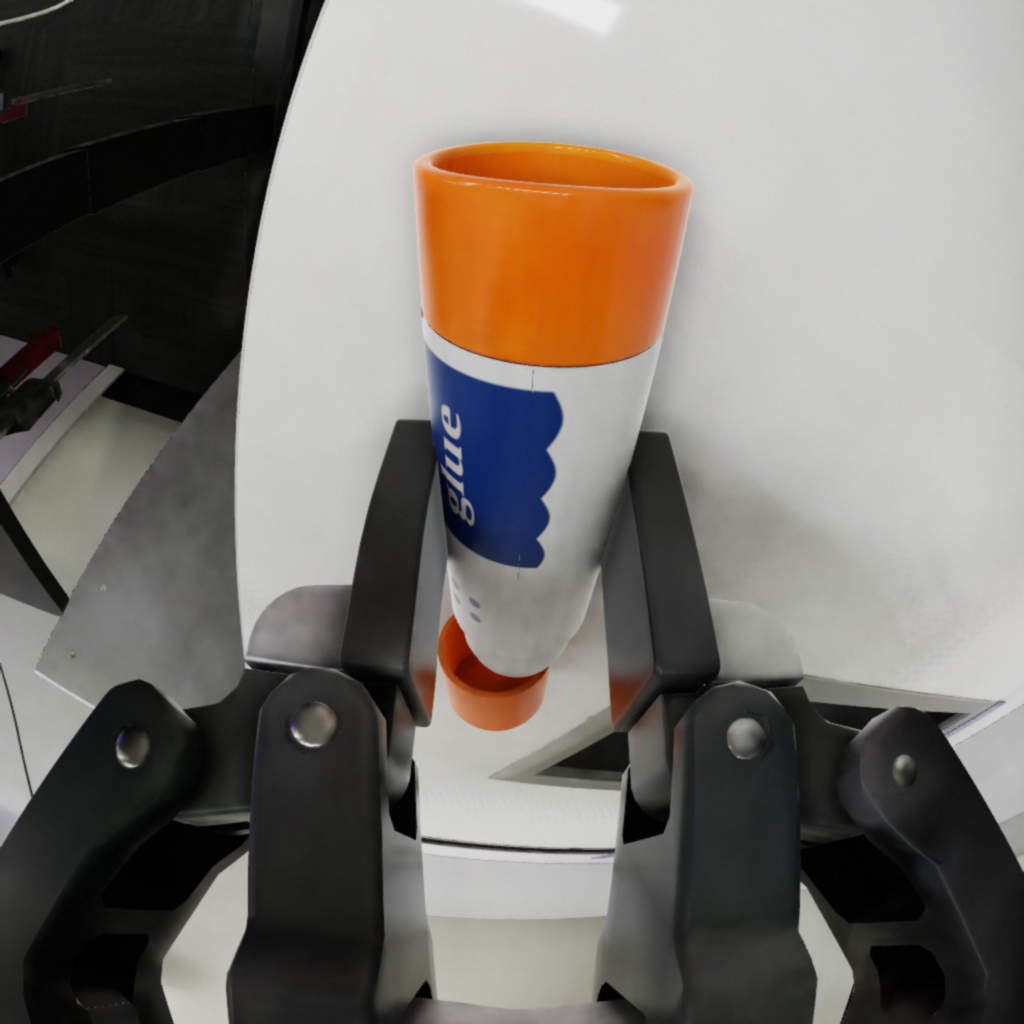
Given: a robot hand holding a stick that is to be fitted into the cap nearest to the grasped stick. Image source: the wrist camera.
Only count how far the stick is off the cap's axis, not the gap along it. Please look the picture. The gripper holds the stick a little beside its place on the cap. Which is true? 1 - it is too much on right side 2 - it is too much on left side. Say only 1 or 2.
1
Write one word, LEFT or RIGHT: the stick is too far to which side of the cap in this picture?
RIGHT
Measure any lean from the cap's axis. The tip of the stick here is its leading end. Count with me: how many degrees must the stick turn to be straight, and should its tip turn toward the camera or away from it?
4 degrees, toward the camera.
